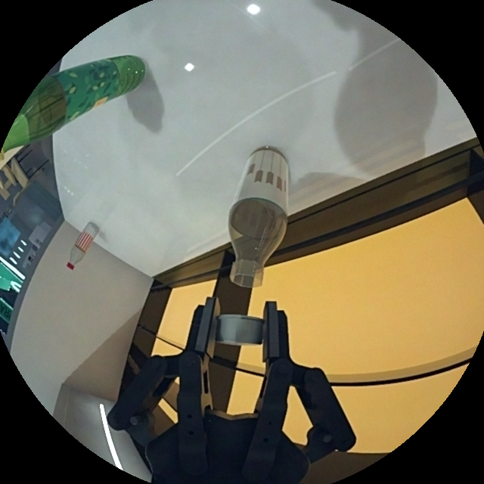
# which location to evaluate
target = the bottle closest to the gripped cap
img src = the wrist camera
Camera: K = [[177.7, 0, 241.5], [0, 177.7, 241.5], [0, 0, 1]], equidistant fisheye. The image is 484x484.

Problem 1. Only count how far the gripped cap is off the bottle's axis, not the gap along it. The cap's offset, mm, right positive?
1 mm

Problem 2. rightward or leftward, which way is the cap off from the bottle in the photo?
rightward

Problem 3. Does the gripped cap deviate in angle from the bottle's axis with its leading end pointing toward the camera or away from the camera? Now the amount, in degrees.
Away, 1 degree

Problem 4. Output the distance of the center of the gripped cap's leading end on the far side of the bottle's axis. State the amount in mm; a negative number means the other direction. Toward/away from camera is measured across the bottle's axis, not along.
-8

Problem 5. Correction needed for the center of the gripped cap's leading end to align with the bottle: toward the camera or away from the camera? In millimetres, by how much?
Away, 8 mm
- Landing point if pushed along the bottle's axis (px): (248, 277)
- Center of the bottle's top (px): (246, 281)
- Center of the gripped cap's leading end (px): (240, 320)

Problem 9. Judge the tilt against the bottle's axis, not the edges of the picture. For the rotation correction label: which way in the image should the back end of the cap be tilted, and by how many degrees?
Left, 7°
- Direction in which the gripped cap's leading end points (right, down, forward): [0.07, -0.80, 0.59]
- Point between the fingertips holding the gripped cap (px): (240, 313)
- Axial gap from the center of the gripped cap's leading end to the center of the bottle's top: 32 mm
